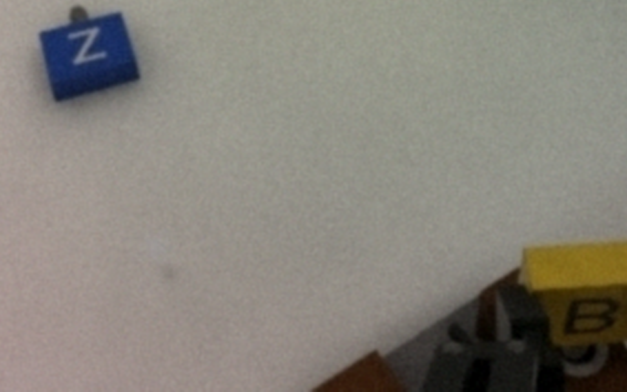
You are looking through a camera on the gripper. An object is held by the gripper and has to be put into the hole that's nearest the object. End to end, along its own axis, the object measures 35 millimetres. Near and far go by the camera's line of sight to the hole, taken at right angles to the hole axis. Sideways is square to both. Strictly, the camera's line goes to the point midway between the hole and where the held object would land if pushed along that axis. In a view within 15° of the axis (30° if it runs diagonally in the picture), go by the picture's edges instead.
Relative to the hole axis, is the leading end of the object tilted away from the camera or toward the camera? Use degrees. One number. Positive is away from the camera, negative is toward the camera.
4
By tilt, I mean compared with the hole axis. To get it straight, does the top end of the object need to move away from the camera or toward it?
Away
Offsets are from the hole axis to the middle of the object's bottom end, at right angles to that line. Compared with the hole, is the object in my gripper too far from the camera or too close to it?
It's too close to the camera.
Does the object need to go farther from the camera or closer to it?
Farther from the camera, by 1.8 mm.
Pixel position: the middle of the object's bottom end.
(572, 348)
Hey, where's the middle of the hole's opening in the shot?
(575, 345)
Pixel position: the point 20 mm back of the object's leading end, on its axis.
(584, 302)
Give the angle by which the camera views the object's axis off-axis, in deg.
27
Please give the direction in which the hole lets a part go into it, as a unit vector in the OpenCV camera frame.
[-0.01, 0.78, 0.62]
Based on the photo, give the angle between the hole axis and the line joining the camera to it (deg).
31
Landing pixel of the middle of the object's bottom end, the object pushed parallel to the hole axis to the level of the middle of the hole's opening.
(572, 351)
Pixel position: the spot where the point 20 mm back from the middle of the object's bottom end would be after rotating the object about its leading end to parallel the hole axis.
(585, 296)
